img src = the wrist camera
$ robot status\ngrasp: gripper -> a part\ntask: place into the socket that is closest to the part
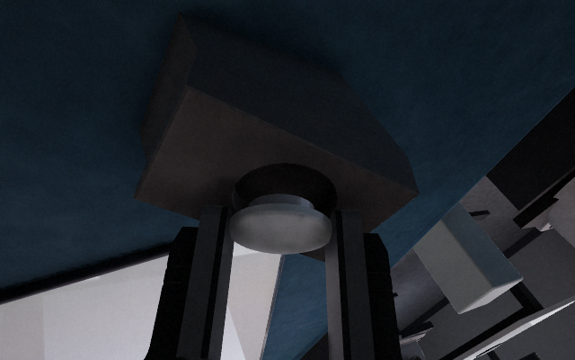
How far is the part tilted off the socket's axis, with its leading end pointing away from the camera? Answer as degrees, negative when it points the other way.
-13
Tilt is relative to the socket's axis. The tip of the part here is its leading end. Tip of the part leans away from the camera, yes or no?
No
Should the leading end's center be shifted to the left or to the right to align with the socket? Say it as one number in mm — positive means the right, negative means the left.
1
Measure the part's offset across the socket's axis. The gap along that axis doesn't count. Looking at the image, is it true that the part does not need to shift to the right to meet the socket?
No
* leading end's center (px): (281, 209)
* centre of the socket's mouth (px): (284, 201)
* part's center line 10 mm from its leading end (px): (280, 242)
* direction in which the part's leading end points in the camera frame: [0.03, -0.86, 0.50]
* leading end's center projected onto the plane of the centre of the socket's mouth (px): (281, 201)
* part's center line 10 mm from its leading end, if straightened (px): (281, 238)
